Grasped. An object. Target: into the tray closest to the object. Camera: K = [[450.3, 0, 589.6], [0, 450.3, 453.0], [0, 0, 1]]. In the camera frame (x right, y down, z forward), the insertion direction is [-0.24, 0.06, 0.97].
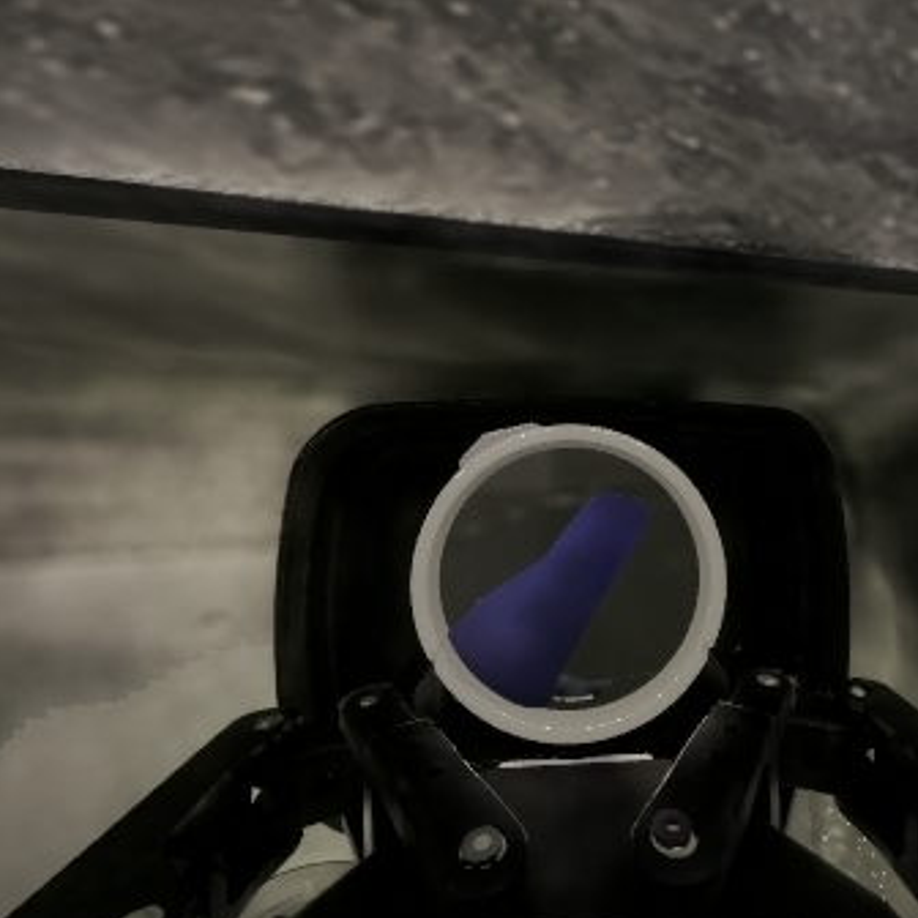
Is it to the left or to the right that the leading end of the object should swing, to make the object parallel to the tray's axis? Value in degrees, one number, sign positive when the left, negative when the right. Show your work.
Leading end at [564, 582]
10 mm back along its center line: [564, 590]
If it were straight, that would be at [571, 589]
The difference has a component of 6.6 px to the left
At about 3.45 px/mm, that's 6.6 / 3.45 = 1.9 mm
Its rear end leans asin(1.9 / 10) = 11° that way, so its leading end points to the right
Answer: 11
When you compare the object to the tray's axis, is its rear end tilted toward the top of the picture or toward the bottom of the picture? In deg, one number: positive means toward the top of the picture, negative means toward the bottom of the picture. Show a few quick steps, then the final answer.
Leading end at [564, 582]
10 mm back along its center line: [564, 590]
If it were straight, that would be at [571, 589]
The difference has a component of 0.5 px toward the bottom of the picture
At about 3.56 px/mm, that's 0.5 / 3.56 = 0.1 mm
Its rear end leans asin(0.1 / 10) = 1° that way, so its leading end points toward the top of the picture
Answer: -1
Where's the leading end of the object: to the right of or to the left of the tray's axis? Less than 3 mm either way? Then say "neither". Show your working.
Leading end at [564, 582], tray at [606, 594]
Gap along the axis ≈ 32.8 mm
Pushed straight in, it lands at [549, 563]
Its miss has a component of 57.7 px to the left
Scale that way ≈ 2.56 px/mm
Offset = 57.7 / 2.56 = 22.5 mm
Answer: left
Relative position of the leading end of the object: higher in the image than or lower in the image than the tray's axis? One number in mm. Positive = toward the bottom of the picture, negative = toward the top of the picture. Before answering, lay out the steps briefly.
Leading end at [564, 582], tray at [606, 594]
Gap along the axis ≈ 32.8 mm
Pushed straight in, it lands at [549, 563]
Its miss has a component of 34.8 px toward the top of the picture
Scale that way ≈ 2.65 px/mm
Offset = 34.8 / 2.65 = 13.1 mm
Answer: -13.1
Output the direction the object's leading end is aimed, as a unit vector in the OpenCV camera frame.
[-0.04, 0.05, 1.00]
